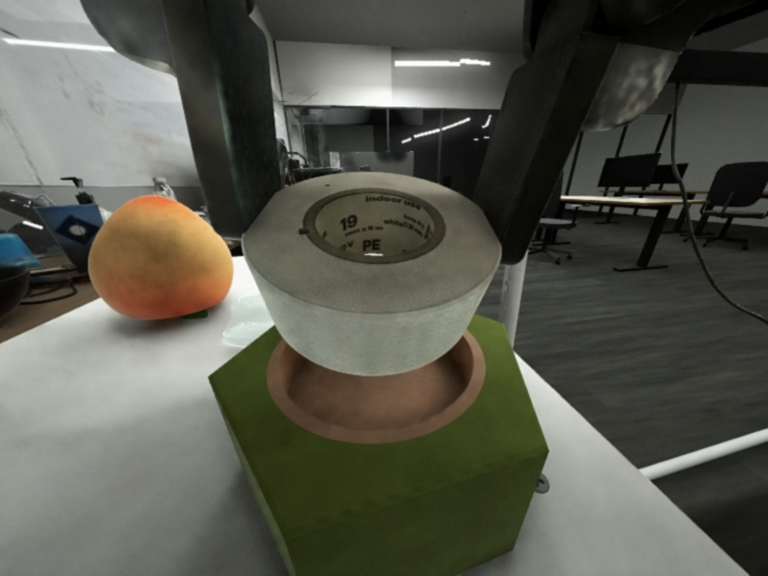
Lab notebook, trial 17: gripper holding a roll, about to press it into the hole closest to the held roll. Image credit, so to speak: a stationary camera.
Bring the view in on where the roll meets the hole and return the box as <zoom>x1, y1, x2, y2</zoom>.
<zoom>190, 130, 610, 550</zoom>
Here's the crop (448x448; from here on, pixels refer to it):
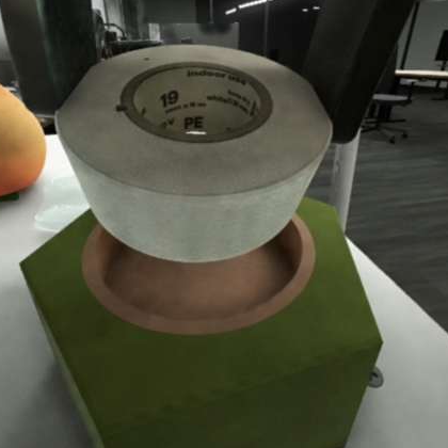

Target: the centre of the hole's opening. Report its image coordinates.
[199, 229]

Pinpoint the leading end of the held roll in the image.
[195, 162]

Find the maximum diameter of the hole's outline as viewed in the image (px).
207 px

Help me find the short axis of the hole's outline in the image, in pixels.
133 px

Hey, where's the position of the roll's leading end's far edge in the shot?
[195, 105]

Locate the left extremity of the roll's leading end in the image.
[88, 162]

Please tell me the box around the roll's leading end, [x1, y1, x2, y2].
[85, 105, 300, 263]

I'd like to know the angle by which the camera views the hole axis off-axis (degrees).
54 degrees

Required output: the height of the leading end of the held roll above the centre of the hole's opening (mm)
20.9 mm

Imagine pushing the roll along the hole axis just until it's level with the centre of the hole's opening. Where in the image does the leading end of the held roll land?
[198, 228]

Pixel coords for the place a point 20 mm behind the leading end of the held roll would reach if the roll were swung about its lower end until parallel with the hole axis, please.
[192, 82]

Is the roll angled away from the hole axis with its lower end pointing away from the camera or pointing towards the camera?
away

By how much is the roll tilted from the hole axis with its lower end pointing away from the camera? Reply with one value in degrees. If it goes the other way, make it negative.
+23

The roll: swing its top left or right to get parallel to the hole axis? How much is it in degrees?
left, 3 degrees

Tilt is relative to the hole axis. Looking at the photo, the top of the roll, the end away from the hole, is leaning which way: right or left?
right
